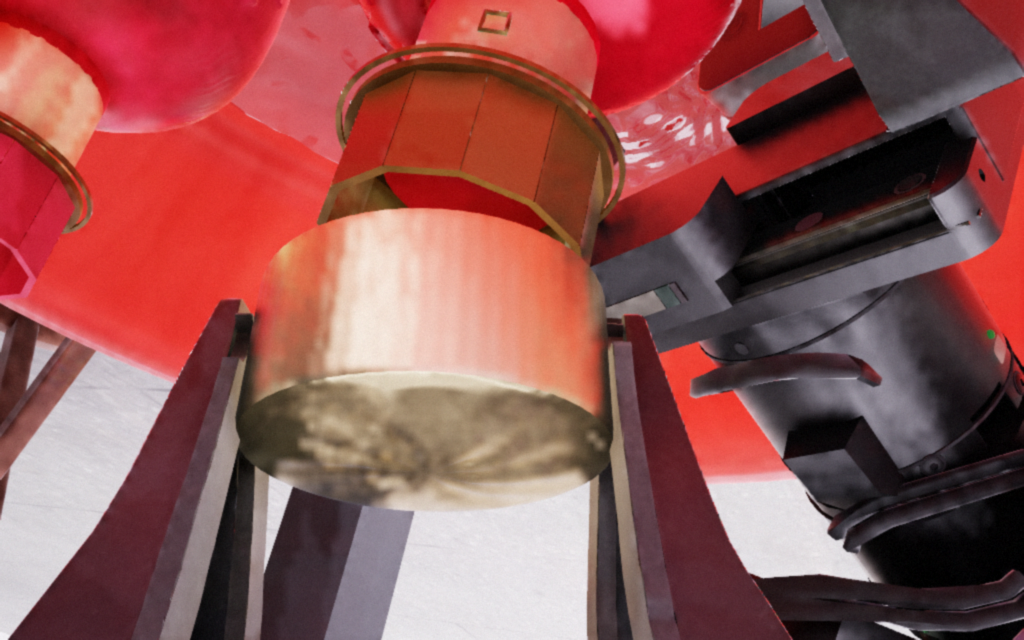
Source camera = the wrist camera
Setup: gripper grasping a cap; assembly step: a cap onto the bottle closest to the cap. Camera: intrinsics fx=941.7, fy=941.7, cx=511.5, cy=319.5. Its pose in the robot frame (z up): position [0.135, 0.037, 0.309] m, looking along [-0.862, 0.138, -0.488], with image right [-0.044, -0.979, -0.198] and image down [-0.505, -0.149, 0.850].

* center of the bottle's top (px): (450, 255)
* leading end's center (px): (434, 306)
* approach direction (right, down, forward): [0.20, -0.85, 0.49]
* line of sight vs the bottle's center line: 57.9°
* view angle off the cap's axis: 60.2°
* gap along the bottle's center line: 13 mm
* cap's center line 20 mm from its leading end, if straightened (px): (398, 436)
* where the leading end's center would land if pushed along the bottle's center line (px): (455, 233)
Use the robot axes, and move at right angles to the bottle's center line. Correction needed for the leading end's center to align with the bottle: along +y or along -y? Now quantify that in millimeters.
+y, 1 mm
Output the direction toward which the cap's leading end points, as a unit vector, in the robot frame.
[0.02, 0.19, -0.98]
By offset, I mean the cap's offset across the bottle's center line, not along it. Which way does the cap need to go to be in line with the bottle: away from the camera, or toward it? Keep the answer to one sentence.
It needs to go away from the camera.
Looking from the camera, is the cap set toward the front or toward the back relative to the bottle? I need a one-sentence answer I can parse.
It is set toward the front.
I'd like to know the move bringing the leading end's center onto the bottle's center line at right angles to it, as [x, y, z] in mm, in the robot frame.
[-6.3, 1.4, 0.0]
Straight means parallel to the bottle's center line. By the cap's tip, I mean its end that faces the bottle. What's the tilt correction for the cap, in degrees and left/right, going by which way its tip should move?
11.0° right
